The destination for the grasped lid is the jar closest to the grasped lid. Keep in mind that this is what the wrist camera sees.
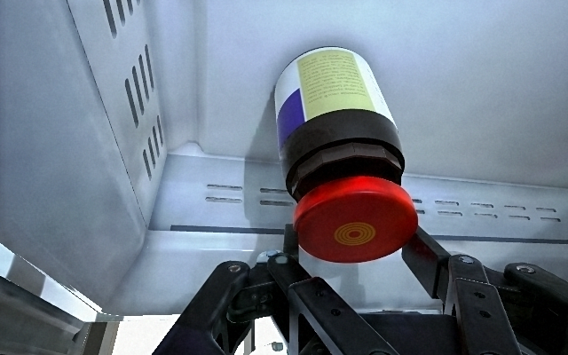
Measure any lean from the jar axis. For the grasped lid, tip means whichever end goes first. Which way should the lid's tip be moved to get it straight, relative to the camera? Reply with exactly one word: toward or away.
toward
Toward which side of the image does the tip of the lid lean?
Right
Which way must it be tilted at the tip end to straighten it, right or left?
left
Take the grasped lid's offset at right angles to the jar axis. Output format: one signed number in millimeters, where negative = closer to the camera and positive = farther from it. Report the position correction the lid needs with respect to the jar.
-13.7
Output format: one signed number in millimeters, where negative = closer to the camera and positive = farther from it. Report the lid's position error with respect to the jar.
13.7
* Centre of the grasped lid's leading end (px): (351,217)
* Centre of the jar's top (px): (346,190)
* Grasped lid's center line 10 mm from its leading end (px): (354,232)
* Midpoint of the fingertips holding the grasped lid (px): (347,236)
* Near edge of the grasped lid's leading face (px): (342,177)
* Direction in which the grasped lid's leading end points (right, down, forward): [0.02, -0.70, 0.72]
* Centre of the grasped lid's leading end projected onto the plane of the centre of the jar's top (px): (348,203)
